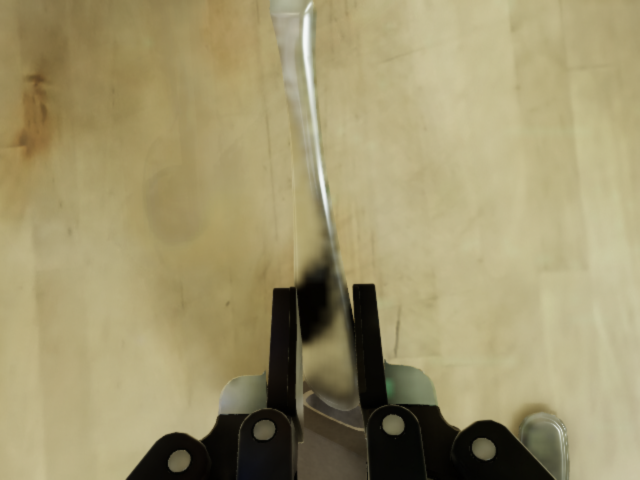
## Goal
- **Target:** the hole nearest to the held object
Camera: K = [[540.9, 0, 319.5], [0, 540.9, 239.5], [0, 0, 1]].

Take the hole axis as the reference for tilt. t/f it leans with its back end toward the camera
true

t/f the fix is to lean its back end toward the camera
false

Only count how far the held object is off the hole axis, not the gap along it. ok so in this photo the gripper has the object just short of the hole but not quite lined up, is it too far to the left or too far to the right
too far to the left

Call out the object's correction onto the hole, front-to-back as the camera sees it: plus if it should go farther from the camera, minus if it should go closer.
+1.9 mm

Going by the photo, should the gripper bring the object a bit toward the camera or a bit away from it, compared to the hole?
A bit away from the camera, 1.9 mm.

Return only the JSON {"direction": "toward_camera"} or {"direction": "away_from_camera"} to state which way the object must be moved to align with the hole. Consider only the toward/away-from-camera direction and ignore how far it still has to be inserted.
{"direction": "away_from_camera"}
